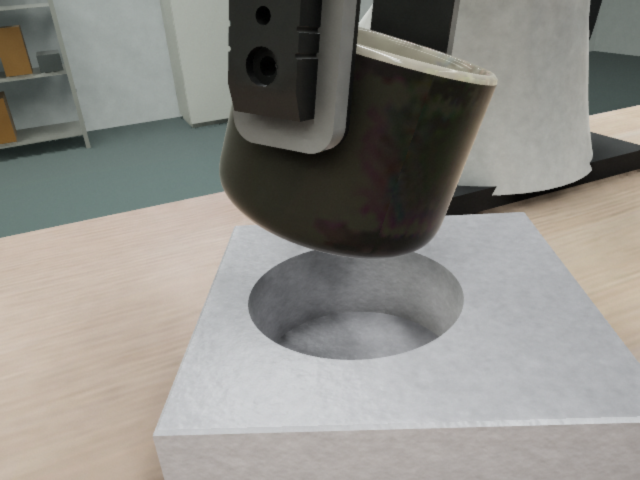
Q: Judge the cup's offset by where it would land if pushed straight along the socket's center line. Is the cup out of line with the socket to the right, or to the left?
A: left
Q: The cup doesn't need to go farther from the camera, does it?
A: Yes, it does.
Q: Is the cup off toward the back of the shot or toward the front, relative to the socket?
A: Toward the front
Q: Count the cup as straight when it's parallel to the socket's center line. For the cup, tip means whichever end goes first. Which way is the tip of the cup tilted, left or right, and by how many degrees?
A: Left, 19 degrees
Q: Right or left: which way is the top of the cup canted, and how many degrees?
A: Right, 19 degrees
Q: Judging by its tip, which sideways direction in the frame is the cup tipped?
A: Left
